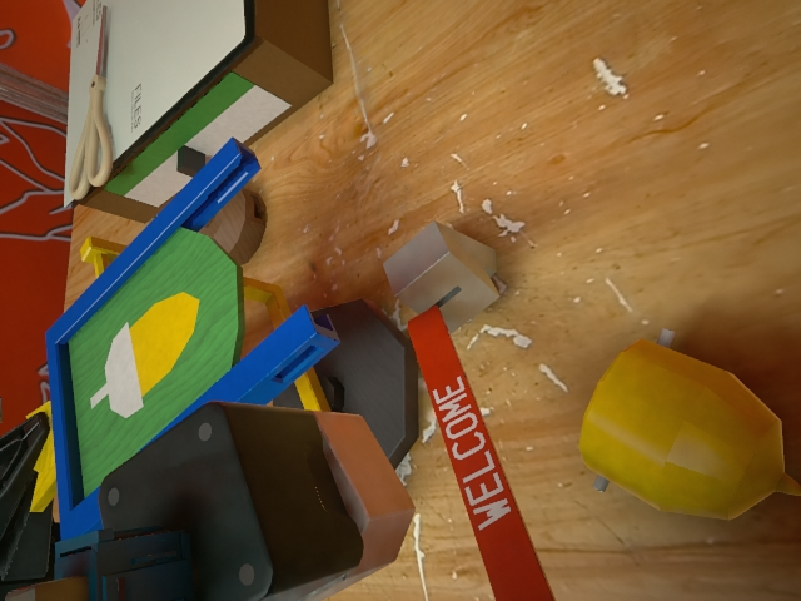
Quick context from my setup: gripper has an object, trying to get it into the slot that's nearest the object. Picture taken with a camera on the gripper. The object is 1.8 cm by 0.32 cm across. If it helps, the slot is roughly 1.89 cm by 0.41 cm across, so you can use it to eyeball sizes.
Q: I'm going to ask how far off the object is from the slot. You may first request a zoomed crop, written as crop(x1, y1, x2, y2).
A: crop(330, 250, 520, 440)
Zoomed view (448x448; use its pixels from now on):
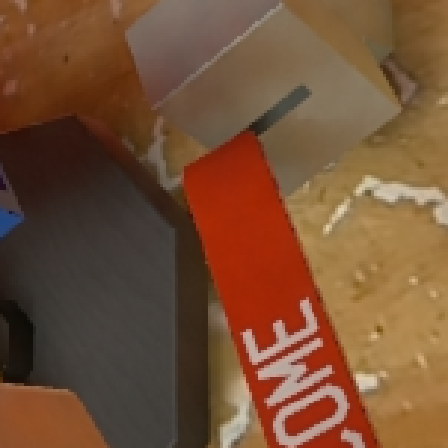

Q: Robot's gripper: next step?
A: Twist the object 9.4° anticlockwise, as seen from its rear end. Move the object 13.1 mm to the right. Then push it straight in.

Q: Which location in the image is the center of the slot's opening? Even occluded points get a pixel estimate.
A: (271, 116)

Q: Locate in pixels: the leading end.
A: (217, 149)

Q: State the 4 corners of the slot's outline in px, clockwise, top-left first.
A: (231, 139), (301, 83), (312, 93), (243, 147)

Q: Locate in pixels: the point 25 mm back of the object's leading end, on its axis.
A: (248, 237)

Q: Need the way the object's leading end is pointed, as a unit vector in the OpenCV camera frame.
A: [-0.22, -0.66, 0.72]

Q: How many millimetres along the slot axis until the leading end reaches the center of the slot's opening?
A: 3.1 mm

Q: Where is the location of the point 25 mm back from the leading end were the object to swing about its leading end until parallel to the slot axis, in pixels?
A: (251, 236)

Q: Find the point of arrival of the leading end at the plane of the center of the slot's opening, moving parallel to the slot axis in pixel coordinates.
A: (213, 139)
